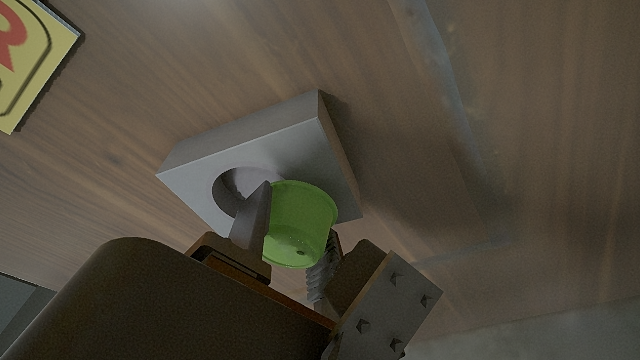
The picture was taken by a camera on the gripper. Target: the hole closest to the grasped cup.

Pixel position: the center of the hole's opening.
(254, 198)
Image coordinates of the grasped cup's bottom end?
(297, 207)
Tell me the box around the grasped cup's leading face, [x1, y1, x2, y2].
[258, 179, 337, 230]
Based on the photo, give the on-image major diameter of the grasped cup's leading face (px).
81
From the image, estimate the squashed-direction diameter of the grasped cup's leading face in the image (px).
48
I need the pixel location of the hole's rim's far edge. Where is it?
(252, 223)
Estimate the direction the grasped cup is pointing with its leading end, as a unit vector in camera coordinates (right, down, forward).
[0.17, -0.71, 0.68]
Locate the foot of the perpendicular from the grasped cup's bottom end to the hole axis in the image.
(252, 207)
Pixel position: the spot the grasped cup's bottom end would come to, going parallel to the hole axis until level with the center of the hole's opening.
(298, 198)
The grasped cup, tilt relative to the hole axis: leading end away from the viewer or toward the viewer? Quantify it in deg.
6° toward
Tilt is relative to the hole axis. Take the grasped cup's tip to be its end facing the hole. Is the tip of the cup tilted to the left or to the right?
The tip is tilted to the right.
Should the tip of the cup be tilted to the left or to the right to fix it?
The tip should be tilted to the left.
